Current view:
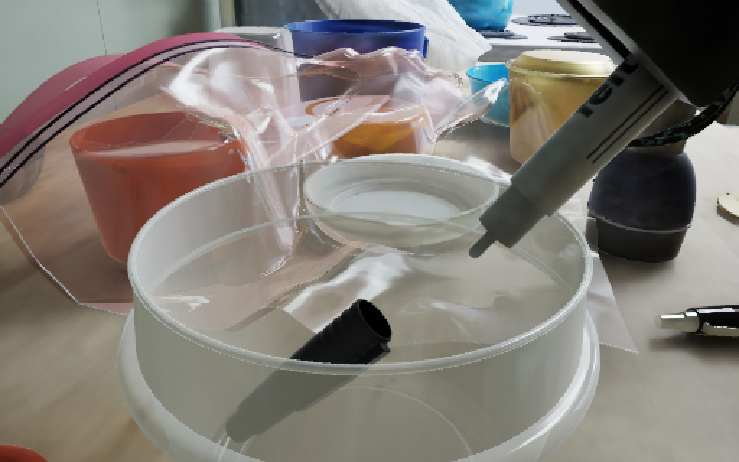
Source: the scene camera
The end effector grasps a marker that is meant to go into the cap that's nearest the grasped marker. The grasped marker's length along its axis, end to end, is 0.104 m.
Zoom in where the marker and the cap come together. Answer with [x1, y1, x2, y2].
[260, 30, 610, 380]
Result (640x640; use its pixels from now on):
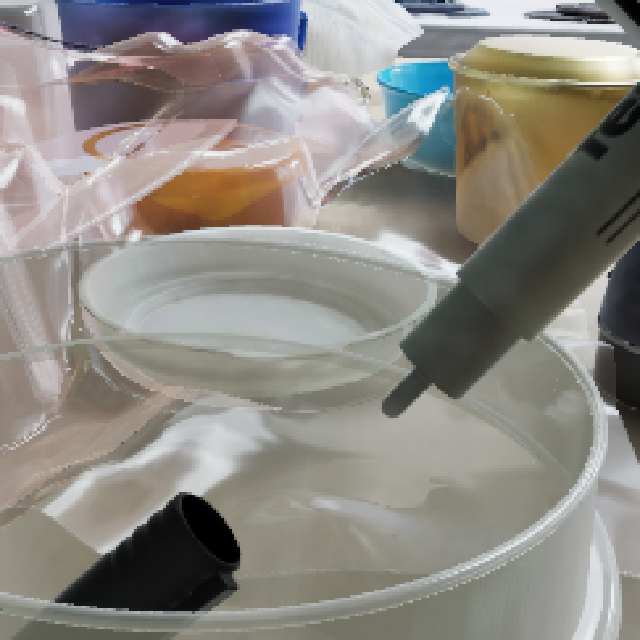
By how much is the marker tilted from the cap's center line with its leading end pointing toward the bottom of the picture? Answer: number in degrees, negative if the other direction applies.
+6
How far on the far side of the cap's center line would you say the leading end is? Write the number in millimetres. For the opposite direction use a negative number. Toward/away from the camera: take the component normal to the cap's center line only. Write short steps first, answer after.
Leading end at (384, 415), cap at (210, 528)
Gap along the axis ≈ 28.4 mm
Pushed straight in, it lands at (203, 558)
Its miss has a component of 23.3 px nearer to the camera
Scale that way ≈ 3.14 px/mm
Offset = 23.3 / 3.14 = 7.4 mm
Answer: -7.4
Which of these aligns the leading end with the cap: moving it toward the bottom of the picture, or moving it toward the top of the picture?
up
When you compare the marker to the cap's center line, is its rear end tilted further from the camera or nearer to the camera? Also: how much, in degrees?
nearer, 3 degrees
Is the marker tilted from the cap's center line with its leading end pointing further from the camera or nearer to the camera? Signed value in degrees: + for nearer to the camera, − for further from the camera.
-3
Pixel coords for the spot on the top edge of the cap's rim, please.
(184, 495)
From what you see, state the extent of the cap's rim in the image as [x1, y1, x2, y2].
[181, 494, 239, 564]
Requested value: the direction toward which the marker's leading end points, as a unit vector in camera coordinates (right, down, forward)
[-0.64, 0.70, 0.32]
